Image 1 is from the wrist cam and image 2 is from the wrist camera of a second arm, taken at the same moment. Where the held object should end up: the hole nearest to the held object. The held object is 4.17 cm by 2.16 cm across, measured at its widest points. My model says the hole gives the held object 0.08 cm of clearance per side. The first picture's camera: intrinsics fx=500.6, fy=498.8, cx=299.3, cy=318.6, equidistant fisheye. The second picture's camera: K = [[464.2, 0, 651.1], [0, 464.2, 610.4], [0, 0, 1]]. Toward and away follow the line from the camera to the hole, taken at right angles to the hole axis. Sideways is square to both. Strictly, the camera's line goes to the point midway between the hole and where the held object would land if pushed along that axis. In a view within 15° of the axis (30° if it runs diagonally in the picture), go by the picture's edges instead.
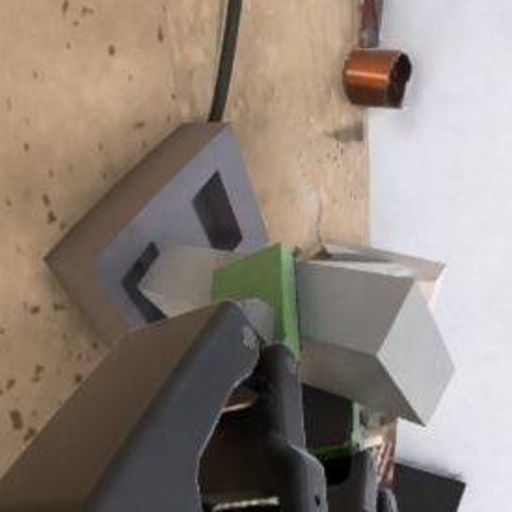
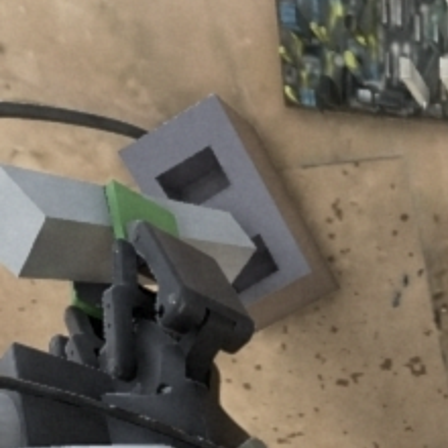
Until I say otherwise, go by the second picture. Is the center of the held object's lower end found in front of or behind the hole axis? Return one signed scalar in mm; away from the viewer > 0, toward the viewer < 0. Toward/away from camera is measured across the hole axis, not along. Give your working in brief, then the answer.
The second picture: leading end at [227, 253], hole at [243, 267]
The first picture: leading end at [182, 296], hole at [157, 296]
Let g be the gap along the axis, d the offset away from the second picture's camera, and s the offset downward in the second picture
s ≈ -3.1 mm
In the second picture it looks 8.6 mm out along the axis: 0.63 g + 0.78 d = 8.6
In the first picture it looks 10.2 mm out along the axis: 0.75 g - 0.09 d - 0.66 s = 10.2
Solving: g = 11.1 mm, d = 2.0 mm
Answer: 2.0
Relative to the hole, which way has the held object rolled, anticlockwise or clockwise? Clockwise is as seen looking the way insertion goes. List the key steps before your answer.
Across its leading end, its midline runs from [212, 235] to [241, 270]
Matched to the hole, that would run from [213, 234] to [240, 272]
So it's rolled about 8° anticlockwise
Answer: Anticlockwise
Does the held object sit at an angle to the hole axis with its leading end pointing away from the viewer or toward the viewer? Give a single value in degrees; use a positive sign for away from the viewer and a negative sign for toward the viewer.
-1
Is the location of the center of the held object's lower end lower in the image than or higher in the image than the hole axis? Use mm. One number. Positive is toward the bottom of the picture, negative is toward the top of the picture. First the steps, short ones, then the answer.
Leading end at [227, 253], hole at [243, 267]
Gap along the axis ≈ 11.1 mm
Pushed straight in, it lands at [241, 260]
Its miss has a component of 5.1 px toward the top of the picture
Scale that way ≈ 1.61 px/mm
Offset = 5.1 / 1.61 = 3.2 mm
Answer: -3.2
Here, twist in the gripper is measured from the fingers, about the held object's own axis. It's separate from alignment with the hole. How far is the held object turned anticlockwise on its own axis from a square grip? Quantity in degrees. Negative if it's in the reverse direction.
3
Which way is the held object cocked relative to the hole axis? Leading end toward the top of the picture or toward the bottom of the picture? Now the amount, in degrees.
Up, 17 deg
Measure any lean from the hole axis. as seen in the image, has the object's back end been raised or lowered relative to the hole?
it's been lowered.
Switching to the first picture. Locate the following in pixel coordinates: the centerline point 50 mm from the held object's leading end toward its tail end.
[264, 319]
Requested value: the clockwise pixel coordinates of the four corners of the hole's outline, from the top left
[152, 239], [190, 310], [162, 348], [118, 279]
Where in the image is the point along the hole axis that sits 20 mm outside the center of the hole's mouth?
[193, 305]
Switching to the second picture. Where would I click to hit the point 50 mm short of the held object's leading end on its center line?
[146, 242]
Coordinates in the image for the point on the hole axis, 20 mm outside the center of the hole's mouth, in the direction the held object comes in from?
[217, 254]
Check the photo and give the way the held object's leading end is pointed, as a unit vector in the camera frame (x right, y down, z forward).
[0.13, -0.53, 0.84]
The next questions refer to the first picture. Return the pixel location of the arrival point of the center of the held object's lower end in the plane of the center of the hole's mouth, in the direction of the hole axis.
[162, 292]
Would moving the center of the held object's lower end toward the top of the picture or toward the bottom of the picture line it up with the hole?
Down
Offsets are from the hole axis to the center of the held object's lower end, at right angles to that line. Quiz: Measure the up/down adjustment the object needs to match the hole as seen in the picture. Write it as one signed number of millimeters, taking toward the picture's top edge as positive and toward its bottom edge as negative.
-2.4 mm
